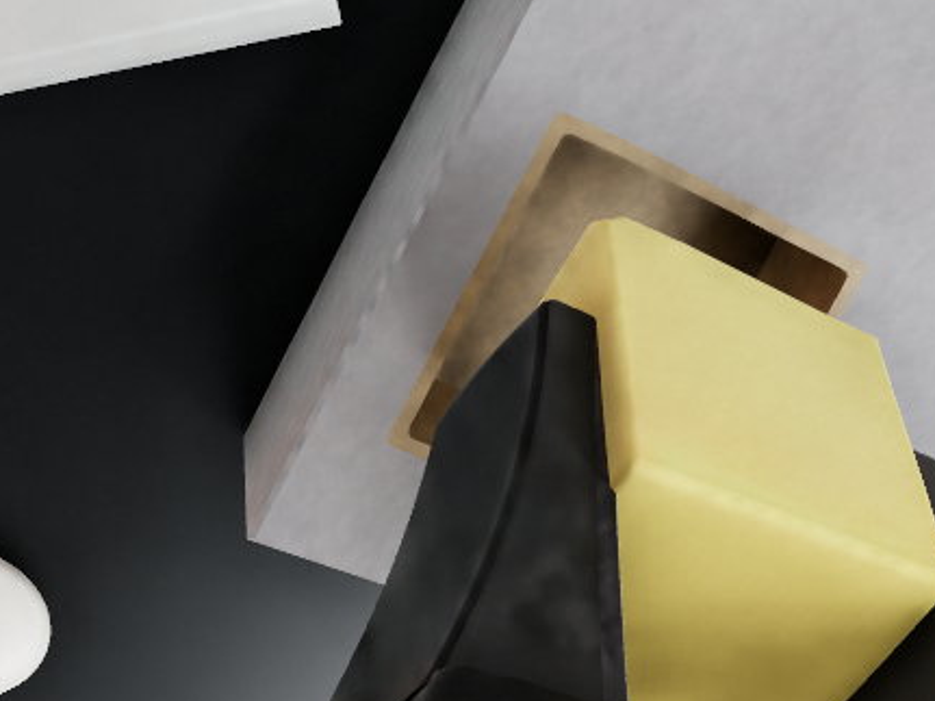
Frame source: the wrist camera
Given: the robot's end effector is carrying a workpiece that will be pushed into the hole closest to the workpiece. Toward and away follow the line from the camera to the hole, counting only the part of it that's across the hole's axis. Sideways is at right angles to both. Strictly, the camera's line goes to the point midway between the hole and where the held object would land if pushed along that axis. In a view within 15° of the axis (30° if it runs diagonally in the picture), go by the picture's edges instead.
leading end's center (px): (657, 390)
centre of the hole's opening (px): (632, 354)
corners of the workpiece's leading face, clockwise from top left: (602, 203), (885, 333), (705, 547), (434, 447)
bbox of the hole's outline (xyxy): [399, 130, 856, 551]
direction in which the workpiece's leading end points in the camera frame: [-0.12, -0.59, 0.80]

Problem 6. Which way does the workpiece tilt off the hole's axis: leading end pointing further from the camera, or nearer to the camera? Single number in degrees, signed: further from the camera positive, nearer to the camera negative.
-9.6

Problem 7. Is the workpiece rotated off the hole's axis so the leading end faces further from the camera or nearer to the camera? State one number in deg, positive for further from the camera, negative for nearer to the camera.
-9.6

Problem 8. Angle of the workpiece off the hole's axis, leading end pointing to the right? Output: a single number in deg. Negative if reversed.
13.4

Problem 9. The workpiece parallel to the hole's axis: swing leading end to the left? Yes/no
yes

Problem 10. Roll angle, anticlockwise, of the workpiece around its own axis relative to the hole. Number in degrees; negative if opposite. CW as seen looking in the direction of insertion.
0.1

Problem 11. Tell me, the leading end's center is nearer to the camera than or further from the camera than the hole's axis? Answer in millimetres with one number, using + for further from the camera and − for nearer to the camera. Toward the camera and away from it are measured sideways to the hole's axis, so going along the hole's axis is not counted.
-0.9
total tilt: 16.4 degrees
